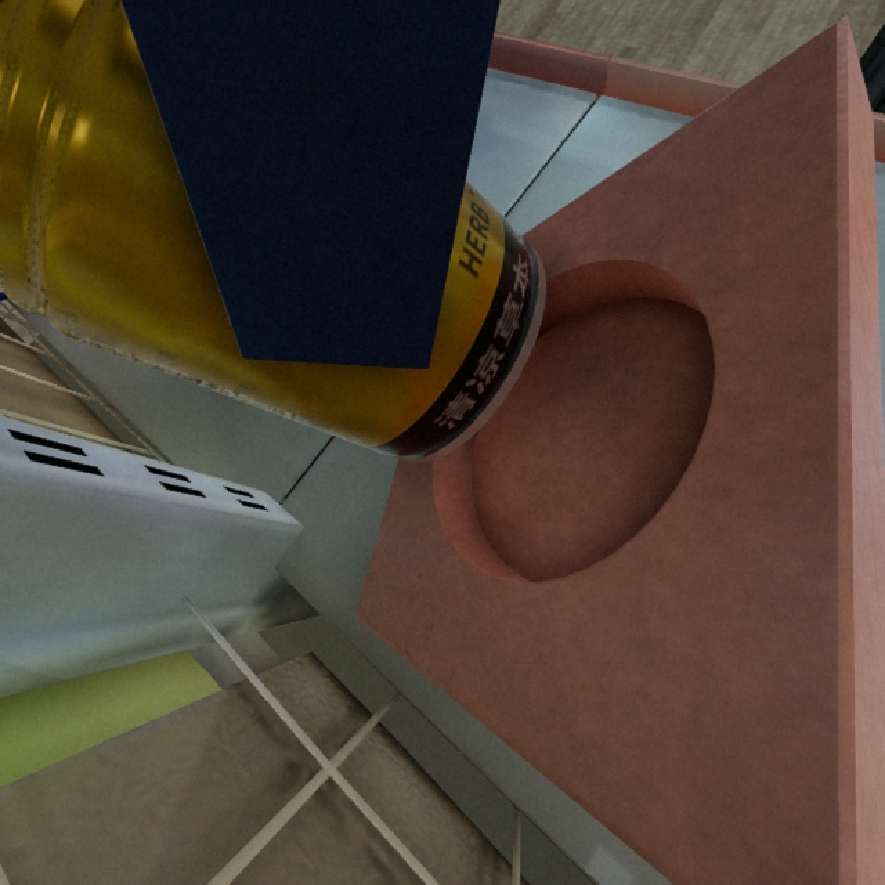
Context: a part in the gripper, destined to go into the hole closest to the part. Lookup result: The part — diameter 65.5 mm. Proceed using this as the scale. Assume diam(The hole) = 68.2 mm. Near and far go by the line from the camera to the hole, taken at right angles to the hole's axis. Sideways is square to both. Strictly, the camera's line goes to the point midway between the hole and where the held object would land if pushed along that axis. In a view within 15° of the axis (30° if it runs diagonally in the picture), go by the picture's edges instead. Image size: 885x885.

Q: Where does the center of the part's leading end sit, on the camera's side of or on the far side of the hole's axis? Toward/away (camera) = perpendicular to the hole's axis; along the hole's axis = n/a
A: far side
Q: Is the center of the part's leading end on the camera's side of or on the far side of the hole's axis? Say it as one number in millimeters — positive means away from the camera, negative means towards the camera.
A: 34
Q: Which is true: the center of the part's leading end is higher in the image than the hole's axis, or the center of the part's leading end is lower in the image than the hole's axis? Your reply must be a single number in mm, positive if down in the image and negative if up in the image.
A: -3
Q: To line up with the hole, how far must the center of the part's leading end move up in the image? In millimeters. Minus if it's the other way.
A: -3
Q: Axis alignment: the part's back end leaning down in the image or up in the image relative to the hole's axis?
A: up
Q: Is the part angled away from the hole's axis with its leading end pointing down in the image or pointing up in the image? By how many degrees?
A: down, 2°
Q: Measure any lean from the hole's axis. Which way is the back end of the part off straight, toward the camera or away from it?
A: Toward the camera, by 2°.
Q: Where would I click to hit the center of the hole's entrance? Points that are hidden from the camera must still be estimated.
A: [528, 412]
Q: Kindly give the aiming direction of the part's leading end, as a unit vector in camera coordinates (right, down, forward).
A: [0.76, 0.33, 0.55]
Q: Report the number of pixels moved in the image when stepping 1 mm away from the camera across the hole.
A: 3.1
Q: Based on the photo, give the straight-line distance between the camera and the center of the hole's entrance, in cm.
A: 8.3 cm
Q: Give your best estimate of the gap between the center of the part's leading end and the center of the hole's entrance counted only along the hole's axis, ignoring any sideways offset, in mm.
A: 6 mm
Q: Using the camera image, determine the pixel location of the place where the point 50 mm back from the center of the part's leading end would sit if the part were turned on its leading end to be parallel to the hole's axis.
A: [259, 242]
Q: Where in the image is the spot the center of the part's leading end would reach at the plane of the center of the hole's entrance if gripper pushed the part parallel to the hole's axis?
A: [465, 360]
